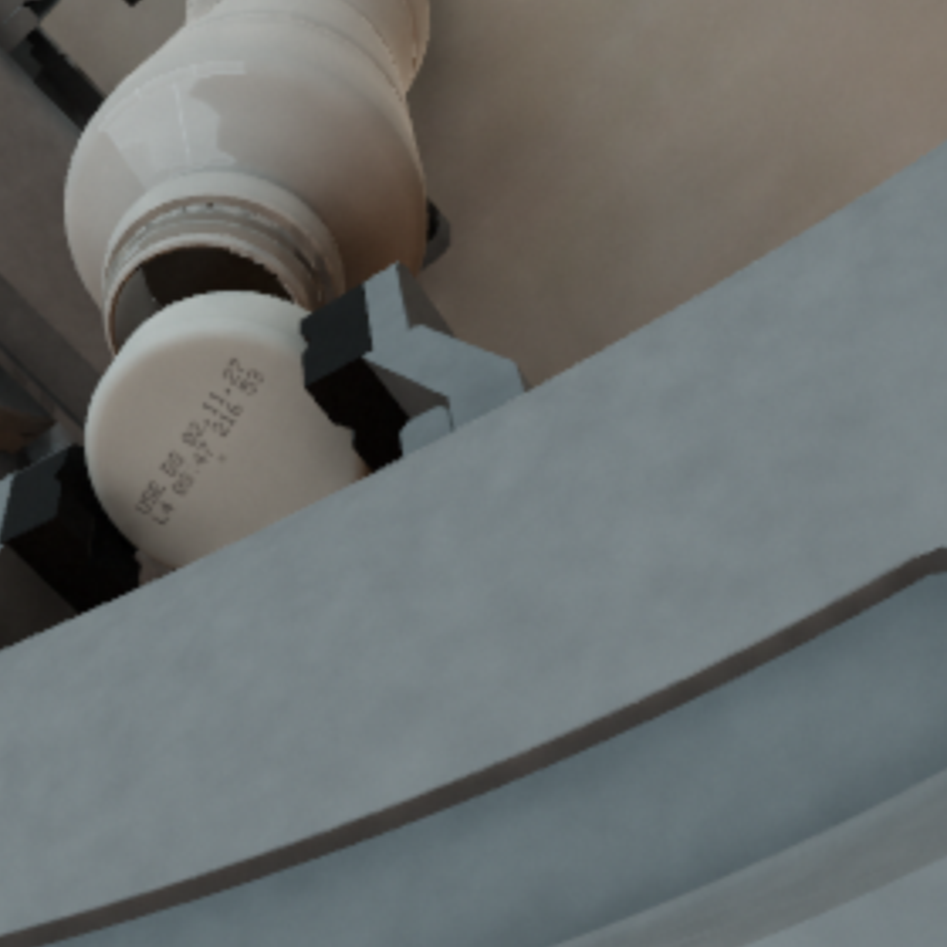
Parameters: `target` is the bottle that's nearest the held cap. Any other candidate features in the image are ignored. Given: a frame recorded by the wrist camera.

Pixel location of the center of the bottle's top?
(207, 334)

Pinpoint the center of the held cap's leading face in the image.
(240, 423)

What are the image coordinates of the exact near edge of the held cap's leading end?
(280, 297)

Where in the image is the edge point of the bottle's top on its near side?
(232, 242)

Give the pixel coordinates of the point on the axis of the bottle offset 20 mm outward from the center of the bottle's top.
(183, 404)

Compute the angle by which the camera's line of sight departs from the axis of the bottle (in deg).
32°

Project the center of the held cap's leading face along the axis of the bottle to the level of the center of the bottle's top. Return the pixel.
(263, 333)

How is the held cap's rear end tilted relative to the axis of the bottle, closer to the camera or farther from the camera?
Closer

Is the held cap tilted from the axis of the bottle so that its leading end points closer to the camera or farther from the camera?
Farther

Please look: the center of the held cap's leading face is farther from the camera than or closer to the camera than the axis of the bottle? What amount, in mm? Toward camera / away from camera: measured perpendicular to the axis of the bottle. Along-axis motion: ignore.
Closer, 3.0 mm

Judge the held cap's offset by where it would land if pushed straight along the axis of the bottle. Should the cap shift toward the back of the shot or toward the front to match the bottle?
Toward the back

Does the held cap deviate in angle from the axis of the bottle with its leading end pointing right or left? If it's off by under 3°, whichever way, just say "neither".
Right
